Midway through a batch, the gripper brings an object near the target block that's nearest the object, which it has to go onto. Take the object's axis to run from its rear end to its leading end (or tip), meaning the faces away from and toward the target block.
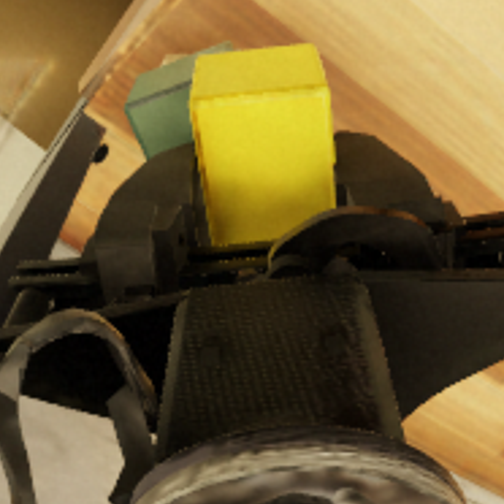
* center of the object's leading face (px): (269, 164)
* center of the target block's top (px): (197, 140)
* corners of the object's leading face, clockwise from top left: (195, 54), (316, 40), (334, 259), (229, 270)
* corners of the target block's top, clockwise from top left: (120, 106), (231, 65), (272, 172), (165, 209)
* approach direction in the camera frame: [-0.03, -0.33, 0.94]
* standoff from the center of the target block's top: 3 mm
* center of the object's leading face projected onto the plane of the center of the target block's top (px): (269, 159)

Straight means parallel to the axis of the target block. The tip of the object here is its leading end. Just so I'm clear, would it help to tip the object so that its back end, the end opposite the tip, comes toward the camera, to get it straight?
Yes

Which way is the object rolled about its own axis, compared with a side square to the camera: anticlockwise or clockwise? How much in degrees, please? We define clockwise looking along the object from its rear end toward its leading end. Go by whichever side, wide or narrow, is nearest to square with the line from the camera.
3° anticlockwise

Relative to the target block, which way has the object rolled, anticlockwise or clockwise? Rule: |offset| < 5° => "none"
clockwise

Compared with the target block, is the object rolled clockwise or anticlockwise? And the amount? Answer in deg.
13° clockwise

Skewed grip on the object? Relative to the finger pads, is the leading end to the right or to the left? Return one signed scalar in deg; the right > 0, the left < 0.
0

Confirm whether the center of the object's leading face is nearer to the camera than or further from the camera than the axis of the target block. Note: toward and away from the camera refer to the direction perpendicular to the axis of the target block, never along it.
further

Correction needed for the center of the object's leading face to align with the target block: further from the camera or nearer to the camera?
nearer
